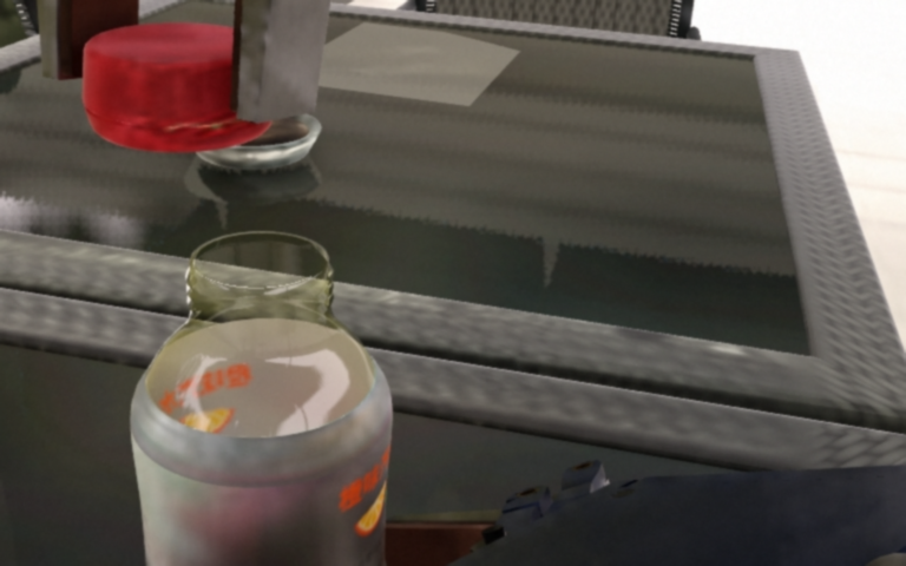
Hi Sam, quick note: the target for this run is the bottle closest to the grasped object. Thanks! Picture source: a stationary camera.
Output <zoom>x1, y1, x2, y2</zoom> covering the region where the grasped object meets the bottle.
<zoom>0, 0, 480, 480</zoom>
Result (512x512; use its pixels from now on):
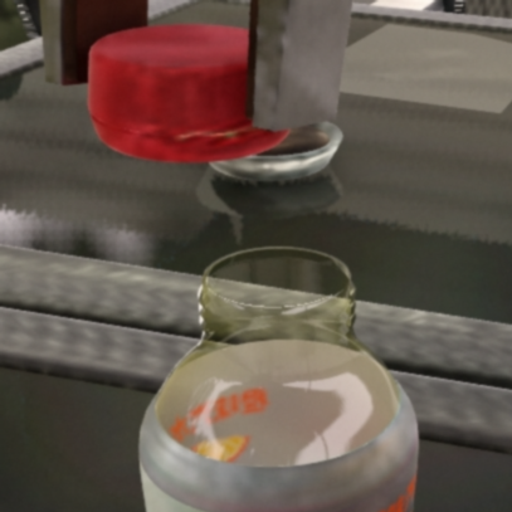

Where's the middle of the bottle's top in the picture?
(277, 275)

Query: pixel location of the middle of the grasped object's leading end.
(195, 133)

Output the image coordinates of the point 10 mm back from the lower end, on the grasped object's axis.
(192, 84)

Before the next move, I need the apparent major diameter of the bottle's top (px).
149

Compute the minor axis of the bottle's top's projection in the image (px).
62

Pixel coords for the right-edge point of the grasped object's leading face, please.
(290, 132)

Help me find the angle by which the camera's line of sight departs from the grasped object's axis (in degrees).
71.8

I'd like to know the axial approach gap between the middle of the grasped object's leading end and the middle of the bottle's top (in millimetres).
26

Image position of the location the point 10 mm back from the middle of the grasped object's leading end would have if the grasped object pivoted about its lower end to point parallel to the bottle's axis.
(192, 84)

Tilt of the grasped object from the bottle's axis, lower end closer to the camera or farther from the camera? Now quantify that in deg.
0.5° farther

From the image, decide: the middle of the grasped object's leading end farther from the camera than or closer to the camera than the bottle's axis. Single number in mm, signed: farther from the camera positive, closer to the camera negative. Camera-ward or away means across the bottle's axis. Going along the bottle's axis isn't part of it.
13

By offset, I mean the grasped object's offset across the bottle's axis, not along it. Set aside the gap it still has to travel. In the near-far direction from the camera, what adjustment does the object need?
Move it nearer the camera.

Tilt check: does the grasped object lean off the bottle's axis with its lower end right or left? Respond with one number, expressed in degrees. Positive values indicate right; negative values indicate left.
0.2
